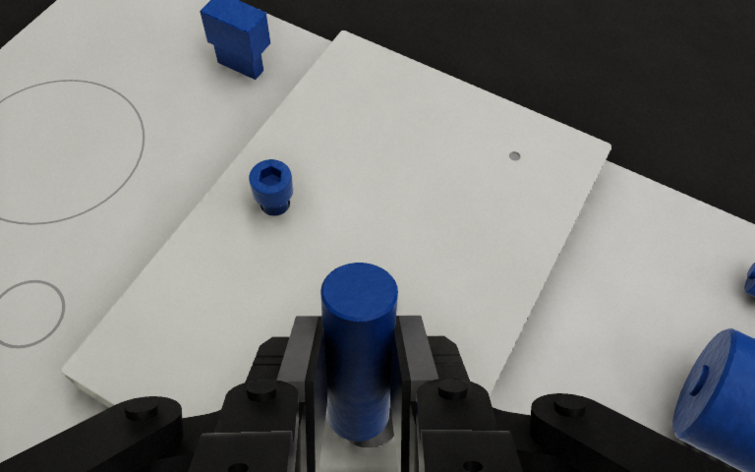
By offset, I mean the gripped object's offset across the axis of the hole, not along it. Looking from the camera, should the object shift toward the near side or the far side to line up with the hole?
Far side

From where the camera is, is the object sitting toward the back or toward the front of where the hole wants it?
front

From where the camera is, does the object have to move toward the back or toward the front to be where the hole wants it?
back

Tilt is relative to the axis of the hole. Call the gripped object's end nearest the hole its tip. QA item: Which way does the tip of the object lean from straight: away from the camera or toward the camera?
The tip leans 14.6° toward the camera.

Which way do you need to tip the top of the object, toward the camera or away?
toward

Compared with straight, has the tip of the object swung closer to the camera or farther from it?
closer

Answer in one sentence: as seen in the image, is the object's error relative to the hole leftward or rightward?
Its error is leftward.
